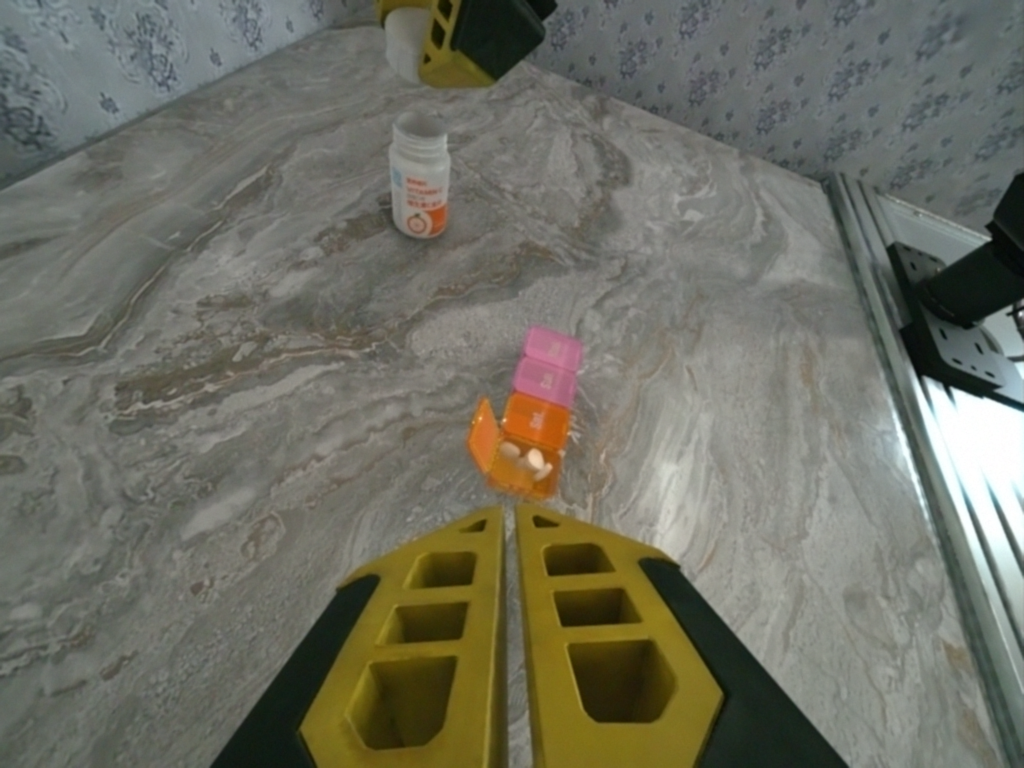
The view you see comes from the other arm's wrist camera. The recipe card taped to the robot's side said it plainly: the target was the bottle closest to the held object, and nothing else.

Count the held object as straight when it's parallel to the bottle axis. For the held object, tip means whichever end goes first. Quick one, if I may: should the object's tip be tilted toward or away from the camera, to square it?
Toward
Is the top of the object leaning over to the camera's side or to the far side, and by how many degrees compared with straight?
To the camera's side, 11 degrees.
